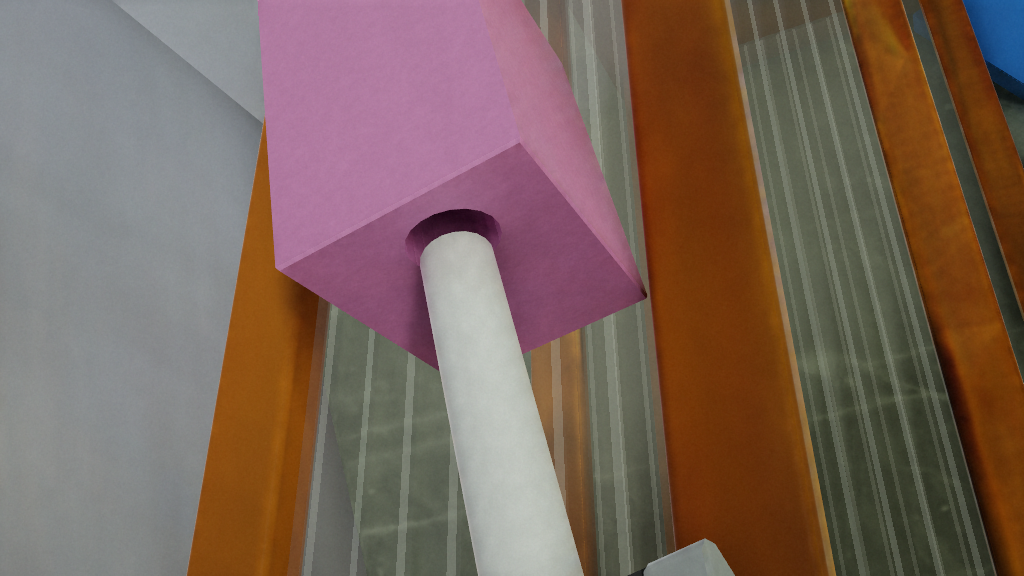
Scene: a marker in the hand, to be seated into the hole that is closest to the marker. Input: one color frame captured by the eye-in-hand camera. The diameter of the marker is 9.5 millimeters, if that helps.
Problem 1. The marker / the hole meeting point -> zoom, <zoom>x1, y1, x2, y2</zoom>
<zoom>220, 110, 640, 530</zoom>
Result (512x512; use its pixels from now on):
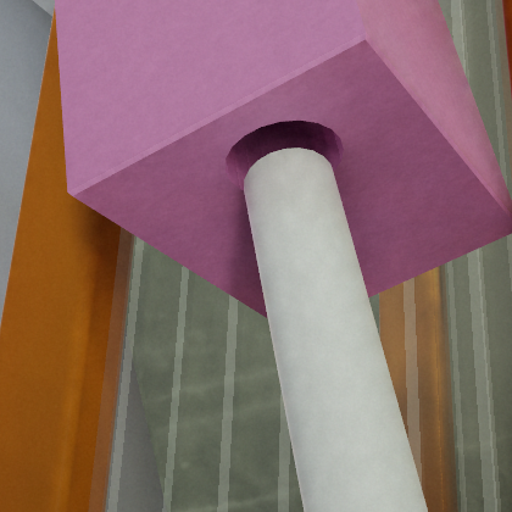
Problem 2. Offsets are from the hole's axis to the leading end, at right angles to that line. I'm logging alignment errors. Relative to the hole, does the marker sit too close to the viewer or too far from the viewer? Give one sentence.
It sits too far from the viewer.
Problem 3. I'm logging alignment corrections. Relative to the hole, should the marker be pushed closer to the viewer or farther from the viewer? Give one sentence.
It should be pushed closer to the viewer.
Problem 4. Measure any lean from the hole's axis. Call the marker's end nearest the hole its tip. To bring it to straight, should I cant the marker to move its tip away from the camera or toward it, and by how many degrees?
Tip toward the camera, 9.1°
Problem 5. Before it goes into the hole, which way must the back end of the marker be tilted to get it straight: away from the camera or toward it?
The back end must be tilted 9.1° away from the camera.
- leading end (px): (289, 181)
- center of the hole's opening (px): (284, 159)
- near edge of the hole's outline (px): (276, 122)
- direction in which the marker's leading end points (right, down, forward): [-0.21, -0.71, 0.67]
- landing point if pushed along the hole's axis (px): (286, 168)
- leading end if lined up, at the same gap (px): (287, 172)
